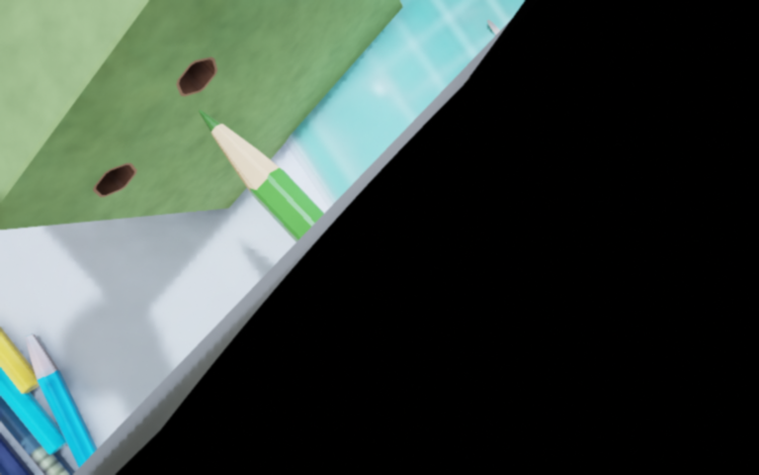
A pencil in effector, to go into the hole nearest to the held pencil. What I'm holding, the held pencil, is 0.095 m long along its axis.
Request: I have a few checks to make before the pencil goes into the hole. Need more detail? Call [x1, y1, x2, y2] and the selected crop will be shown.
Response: [80, 0, 340, 260]
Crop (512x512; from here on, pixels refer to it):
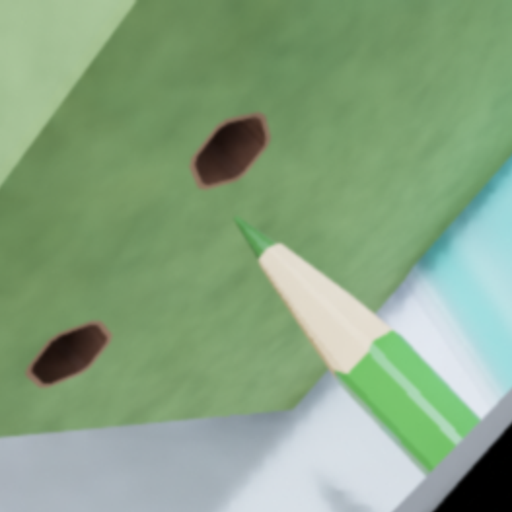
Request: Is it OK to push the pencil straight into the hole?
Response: Not yet. Move the pencil 4.4 mm right and 2.6 mm to the far side. Then push it straight in.
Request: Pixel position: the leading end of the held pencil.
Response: [235, 217]
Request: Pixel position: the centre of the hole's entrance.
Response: [231, 151]
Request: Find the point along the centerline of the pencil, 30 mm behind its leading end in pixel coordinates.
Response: [438, 431]
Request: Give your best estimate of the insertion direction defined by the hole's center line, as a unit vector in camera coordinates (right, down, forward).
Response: [-0.70, -0.71, 0.07]
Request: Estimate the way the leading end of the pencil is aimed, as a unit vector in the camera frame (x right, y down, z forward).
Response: [-0.69, -0.72, 0.07]
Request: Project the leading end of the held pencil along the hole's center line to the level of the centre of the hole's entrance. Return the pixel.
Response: [189, 170]
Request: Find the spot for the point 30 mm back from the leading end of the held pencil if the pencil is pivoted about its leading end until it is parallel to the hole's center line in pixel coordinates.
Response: [440, 429]
